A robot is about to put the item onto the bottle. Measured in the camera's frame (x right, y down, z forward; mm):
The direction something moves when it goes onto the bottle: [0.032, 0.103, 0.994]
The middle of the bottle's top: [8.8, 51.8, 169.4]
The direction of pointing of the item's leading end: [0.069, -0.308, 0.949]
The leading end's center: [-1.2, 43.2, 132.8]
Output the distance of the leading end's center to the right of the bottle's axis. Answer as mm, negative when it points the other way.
-8.8
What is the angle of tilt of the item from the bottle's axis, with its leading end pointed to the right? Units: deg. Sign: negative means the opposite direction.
2.3
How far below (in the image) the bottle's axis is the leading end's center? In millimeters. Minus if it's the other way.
-4.8
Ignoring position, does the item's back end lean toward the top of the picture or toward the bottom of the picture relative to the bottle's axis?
down
